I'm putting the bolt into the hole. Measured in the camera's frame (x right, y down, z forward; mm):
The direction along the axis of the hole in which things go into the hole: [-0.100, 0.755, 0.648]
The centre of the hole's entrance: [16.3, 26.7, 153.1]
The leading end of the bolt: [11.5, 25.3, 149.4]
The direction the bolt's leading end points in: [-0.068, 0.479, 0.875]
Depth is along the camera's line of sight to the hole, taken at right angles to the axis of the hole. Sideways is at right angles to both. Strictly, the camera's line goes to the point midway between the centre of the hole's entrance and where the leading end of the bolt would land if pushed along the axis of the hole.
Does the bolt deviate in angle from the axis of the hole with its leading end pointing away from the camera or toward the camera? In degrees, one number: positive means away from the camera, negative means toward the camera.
20
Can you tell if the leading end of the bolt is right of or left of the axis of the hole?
left
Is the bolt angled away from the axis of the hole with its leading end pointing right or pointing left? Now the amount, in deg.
left, 4 degrees
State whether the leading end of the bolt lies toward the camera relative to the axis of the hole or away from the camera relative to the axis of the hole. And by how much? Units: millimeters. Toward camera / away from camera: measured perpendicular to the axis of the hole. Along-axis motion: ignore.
toward, 3.1 mm
